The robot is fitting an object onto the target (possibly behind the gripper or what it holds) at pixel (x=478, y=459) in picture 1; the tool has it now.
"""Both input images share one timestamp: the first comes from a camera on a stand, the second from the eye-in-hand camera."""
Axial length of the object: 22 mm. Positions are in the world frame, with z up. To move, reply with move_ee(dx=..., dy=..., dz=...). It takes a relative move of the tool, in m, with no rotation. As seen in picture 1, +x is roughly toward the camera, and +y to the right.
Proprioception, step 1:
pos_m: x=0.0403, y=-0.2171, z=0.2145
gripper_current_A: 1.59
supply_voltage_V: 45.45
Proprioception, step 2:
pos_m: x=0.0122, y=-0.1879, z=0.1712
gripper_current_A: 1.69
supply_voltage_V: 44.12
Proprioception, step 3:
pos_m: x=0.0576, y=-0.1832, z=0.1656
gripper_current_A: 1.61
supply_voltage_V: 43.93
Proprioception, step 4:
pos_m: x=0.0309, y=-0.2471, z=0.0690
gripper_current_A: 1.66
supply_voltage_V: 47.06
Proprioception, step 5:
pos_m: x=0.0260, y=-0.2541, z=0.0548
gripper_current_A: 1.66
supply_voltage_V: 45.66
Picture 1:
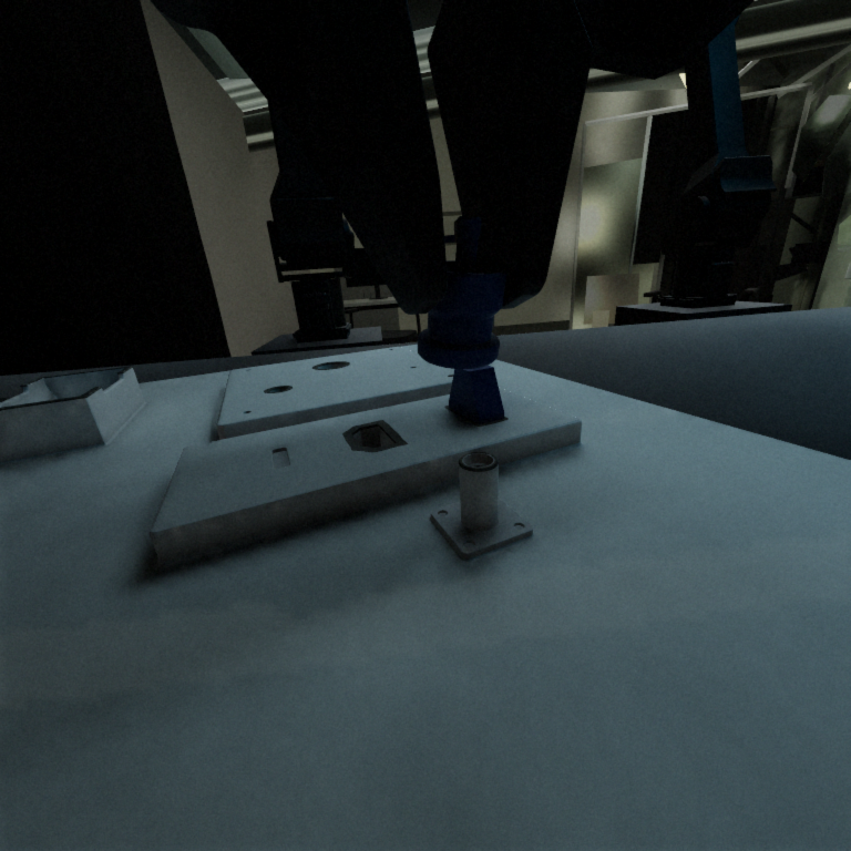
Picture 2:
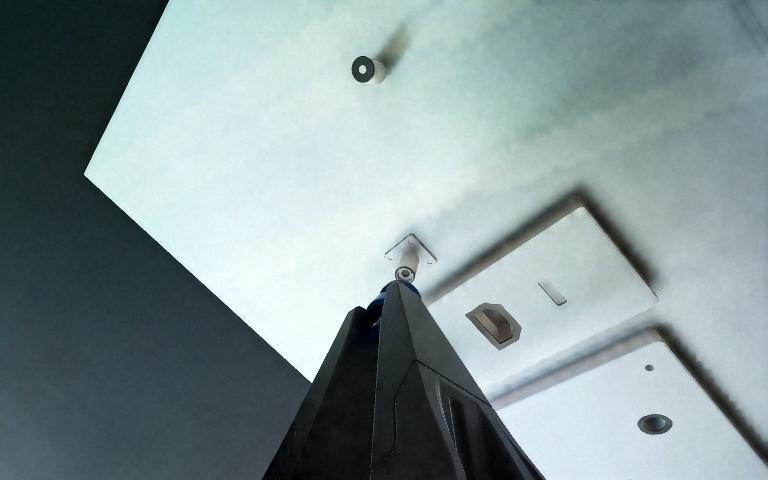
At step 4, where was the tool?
x=0.0309, y=-0.2471, z=0.0690

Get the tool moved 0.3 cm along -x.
move_ee(dx=-0.0030, dy=0.0000, dz=0.0000)

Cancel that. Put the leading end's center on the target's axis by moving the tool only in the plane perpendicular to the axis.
move_ee(dx=-0.0030, dy=0.0039, dz=0.0000)

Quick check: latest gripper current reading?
1.66 A
